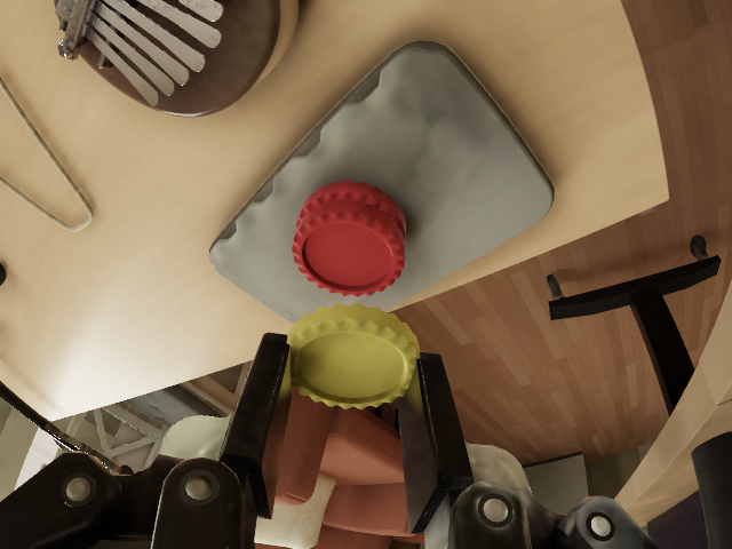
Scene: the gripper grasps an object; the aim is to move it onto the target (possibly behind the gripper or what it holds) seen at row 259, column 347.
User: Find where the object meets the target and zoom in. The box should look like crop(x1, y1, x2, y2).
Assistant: crop(230, 220, 490, 480)
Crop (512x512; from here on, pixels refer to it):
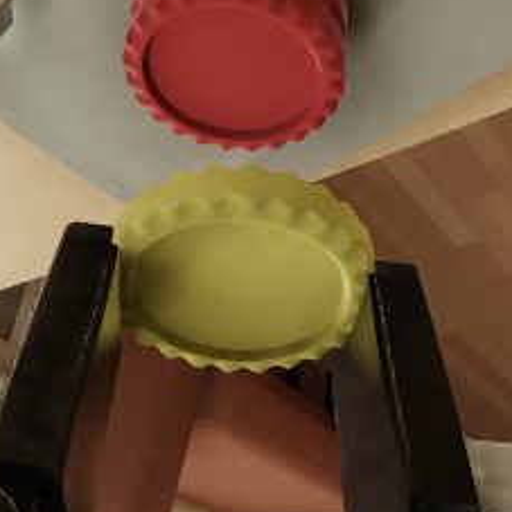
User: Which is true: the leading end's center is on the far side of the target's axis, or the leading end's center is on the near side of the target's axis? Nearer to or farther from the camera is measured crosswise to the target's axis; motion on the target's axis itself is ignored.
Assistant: Far side
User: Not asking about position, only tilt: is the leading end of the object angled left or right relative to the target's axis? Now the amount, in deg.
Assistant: 3.5° left
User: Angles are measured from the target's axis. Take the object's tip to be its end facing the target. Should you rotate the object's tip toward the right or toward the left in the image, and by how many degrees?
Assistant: Toward the right, 3.5°
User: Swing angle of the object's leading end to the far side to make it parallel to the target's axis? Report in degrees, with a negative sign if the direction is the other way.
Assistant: -9.4
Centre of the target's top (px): (231, 78)
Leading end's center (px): (240, 261)
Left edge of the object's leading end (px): (109, 243)
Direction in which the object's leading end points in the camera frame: [0.02, -0.60, 0.80]
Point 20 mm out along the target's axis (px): (209, 189)
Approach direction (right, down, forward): [0.10, -0.71, 0.70]
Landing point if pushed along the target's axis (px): (264, 101)
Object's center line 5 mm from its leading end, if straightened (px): (235, 296)
